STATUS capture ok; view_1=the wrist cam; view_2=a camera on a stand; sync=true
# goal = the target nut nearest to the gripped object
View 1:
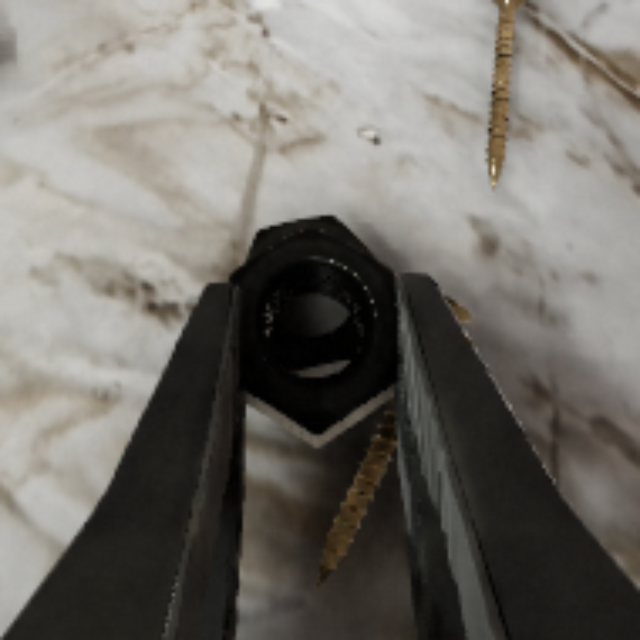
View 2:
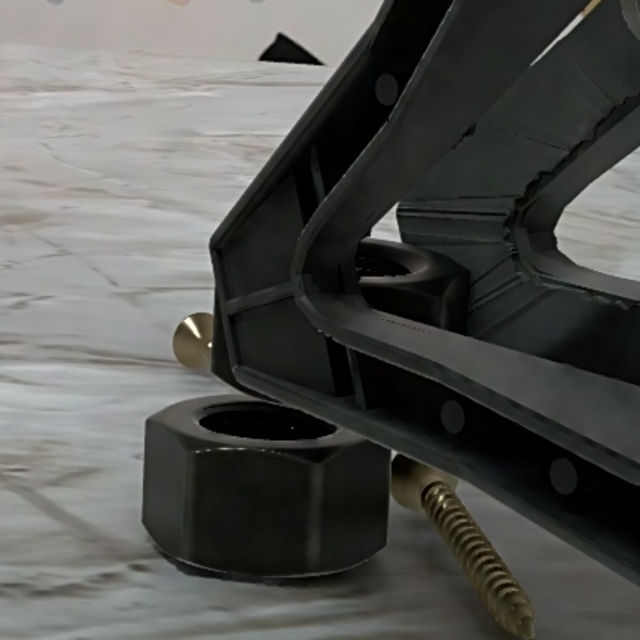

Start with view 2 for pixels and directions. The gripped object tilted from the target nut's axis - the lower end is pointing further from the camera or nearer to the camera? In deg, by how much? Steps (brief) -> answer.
If it were straight, the gripped object would be seen about 76° from end-on
It's seen about 75° from end-on
Its tail end leans 76 - 75 = 1° nearer to the camera, so its lower end points further from the camera
=> Further, 1°

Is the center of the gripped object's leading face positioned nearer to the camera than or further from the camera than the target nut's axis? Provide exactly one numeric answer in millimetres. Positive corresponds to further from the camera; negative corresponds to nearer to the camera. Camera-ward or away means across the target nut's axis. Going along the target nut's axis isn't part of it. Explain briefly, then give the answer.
View 2: lower end at x=337, y=384, target nut at x=268, y=419
View 1: lower end at x=313, y=344, target nut at x=309, y=288
Let g be the gap along the axis, d the offset away from view 2's camera, and s the offset to the right in view 2
s ≈ 6.3 mm
In view 2 it looks 3.5 mm out along the axis: 0.97 g + 0.25 d = 3.5
In view 1 it looks 0.5 mm across the axis (right is positive): 0.67 d + 0.74 s = 0.5
Solving: g = 5.2 mm, d = -6.2 mm
=> -6.2

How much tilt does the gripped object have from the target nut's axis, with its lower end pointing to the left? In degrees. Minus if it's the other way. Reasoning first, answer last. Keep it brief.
Lower end at x=337, y=384
10 mm back along its center line: x=344, y=277
If it were straight, that would be at x=342, y=276
The difference has a component of 1.7 px to the right
At about 11.07 px/mm, that's 1.7 / 11.07 = 0.2 mm
Its tail end leans asin(0.2 / 10) = 1° that way, so its lower end points to the left
=> +1

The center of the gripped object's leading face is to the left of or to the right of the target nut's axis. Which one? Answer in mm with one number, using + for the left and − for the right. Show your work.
Lower end at x=337, y=384, target nut at x=268, y=419
Gap along the axis ≈ 5.2 mm
Pushed straight on, it lands at x=335, y=440
Its miss has a component of 67.7 px to the right
Scale that way ≈ 10.81 px/mm
Offset = 67.7 / 10.81 = 6.3 mm
=> -6.3
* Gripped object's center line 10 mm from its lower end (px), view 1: x=313, y=324
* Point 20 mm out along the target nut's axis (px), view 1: x=309, y=236
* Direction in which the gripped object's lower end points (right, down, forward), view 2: [-0.05, 0.99, 0.11]
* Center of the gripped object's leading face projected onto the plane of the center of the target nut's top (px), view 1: x=313, y=354
